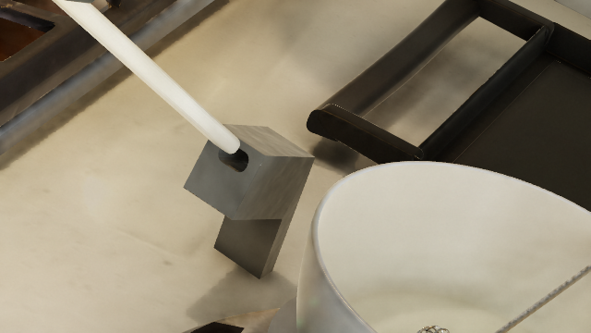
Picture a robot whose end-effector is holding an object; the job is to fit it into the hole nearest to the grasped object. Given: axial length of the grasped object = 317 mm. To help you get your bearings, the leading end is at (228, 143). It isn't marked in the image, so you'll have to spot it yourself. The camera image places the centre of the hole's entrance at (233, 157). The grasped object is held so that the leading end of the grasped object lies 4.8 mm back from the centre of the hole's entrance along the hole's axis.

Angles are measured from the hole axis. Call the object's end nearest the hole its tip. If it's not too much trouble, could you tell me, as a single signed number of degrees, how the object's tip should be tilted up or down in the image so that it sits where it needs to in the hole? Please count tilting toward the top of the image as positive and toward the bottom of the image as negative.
+19.6°
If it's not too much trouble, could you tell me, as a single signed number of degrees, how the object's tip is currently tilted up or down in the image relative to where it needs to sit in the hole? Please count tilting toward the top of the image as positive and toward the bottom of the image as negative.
-19.6°
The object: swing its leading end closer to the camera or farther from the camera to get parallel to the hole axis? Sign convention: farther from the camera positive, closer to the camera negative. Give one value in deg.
1.0
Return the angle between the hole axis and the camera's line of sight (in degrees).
26.2
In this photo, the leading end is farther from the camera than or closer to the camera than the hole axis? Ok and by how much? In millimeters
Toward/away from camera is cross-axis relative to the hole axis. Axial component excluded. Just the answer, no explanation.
0.3 mm farther
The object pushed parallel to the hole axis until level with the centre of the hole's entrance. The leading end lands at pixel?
(233, 143)
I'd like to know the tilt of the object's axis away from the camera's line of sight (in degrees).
33.3
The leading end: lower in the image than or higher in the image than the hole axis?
higher
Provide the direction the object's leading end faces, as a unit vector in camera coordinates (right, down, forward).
[0.40, 0.34, 0.85]
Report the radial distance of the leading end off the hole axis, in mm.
6.1
